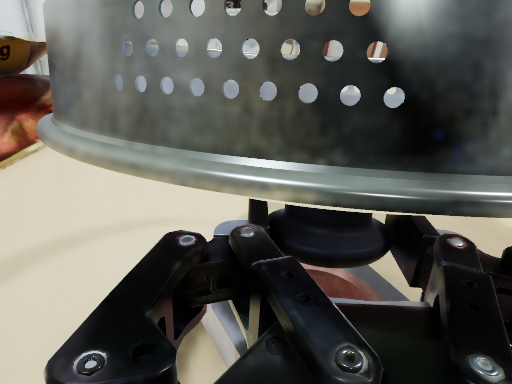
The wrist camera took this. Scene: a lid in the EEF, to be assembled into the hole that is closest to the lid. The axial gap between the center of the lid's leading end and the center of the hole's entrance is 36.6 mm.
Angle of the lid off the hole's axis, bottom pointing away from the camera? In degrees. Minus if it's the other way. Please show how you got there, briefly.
If it were straight, the lid would be seen about 53° from end-on
It's seen about 67° from end-on
Its upper end leans 67 - 53 = 14° farther from the camera, so its bottom points closer to the camera
=> -14
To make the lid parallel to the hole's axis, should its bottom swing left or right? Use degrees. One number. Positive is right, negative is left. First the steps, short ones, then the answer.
Bottom at x=324, y=245
50 mm back along its center line: x=335, y=128
If it were straight, that would be at x=342, y=136
The difference has a component of 7.9 px left
At about 2.68 px/mm, that's 7.9 / 2.68 = 2.9 mm
Its upper end leans asin(2.9 / 50) = 3° that way, so its bottom points right
=> -3
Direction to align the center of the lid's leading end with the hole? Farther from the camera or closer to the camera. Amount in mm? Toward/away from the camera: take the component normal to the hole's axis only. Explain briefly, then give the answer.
Bottom at x=324, y=245, hole at x=314, y=310
Gap along the axis ≈ 36.6 mm
Pushed straight in, it lands at x=314, y=306
Its miss has a component of 3.9 px farther from the camera
Scale that way ≈ 1.56 px/mm
Offset = 3.9 / 1.56 = 2.5 mm
=> closer, 2.5 mm
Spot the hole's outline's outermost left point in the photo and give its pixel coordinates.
x=255, y=297
